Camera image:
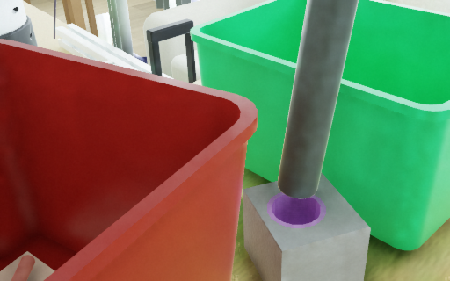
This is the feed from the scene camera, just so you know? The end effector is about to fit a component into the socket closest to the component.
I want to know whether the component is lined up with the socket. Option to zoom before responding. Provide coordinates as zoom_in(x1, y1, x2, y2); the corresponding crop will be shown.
zoom_in(200, 50, 400, 250)
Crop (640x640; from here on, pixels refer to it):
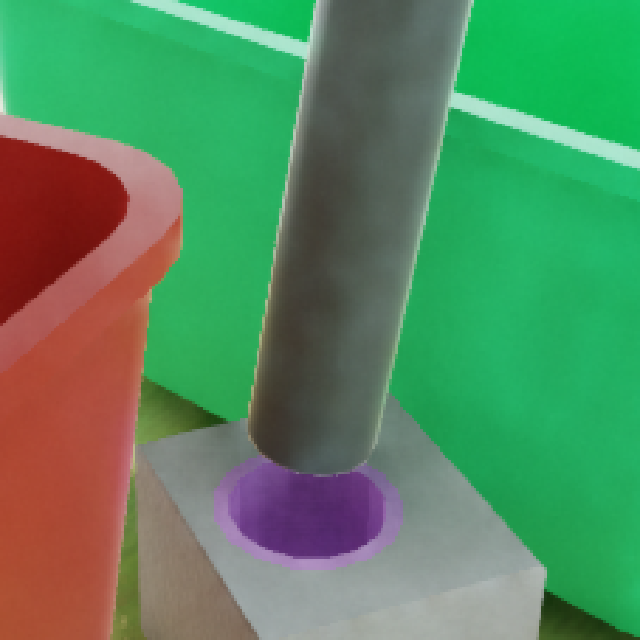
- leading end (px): (308, 442)
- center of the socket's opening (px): (307, 506)
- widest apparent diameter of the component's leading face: 130 px
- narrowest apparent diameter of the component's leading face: 75 px
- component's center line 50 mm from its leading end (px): (379, 72)
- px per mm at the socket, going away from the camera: 5.1
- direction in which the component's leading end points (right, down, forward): [-0.08, 0.85, 0.52]
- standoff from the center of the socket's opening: 7.9 mm
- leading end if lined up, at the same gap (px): (309, 455)
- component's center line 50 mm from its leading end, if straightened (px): (323, 72)
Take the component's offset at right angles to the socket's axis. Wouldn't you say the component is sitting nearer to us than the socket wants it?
No
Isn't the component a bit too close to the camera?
No
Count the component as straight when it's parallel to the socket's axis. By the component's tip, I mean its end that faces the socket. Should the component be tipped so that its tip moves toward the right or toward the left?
Its tip should move toward the right.
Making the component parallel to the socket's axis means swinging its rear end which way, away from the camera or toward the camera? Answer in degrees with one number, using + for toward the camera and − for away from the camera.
1
